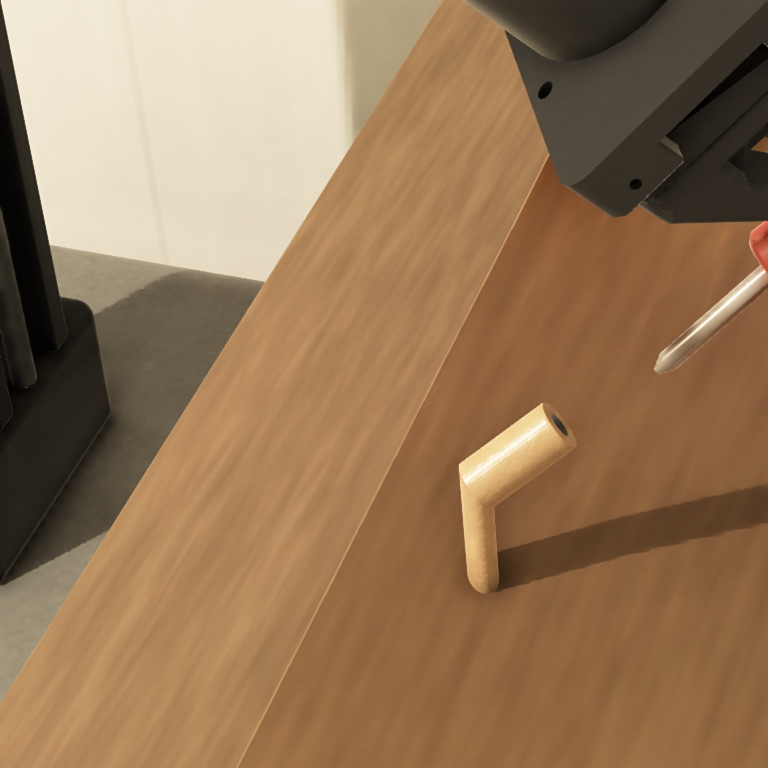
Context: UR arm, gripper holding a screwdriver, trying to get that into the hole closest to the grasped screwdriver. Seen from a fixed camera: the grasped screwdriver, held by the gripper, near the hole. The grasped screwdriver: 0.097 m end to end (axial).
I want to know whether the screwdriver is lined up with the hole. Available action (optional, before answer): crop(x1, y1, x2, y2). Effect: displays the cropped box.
crop(448, 240, 768, 560)
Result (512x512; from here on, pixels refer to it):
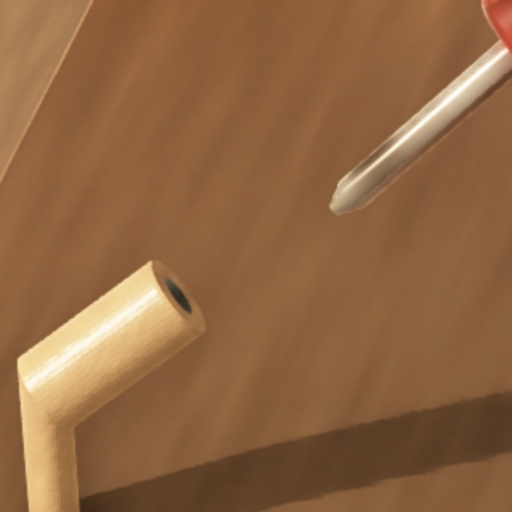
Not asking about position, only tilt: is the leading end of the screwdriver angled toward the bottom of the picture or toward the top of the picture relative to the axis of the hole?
Down
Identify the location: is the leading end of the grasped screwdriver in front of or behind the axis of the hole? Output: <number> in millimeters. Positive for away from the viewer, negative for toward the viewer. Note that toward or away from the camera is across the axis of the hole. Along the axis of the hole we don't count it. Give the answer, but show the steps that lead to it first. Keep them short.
Leading end at [332, 210], hole at [178, 295]
Gap along the axis ≈ 23.9 mm
Pushed straight in, it lands at [198, 308]
Its miss has a component of 8.6 px away from the viewer
Scale that way ≈ 1.78 px/mm
Offset = 8.6 / 1.78 = 4.8 mm
So: +4.8
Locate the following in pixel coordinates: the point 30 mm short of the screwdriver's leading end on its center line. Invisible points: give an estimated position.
[497, 74]
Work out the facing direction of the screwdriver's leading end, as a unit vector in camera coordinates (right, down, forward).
[-0.72, 0.62, 0.33]
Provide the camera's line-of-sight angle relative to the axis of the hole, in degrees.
75 deg
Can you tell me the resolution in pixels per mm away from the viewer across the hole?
1.8
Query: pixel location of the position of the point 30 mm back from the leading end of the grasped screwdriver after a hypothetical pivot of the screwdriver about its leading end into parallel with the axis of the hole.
[506, 84]
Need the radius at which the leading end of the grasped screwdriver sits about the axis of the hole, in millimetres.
5.7 mm
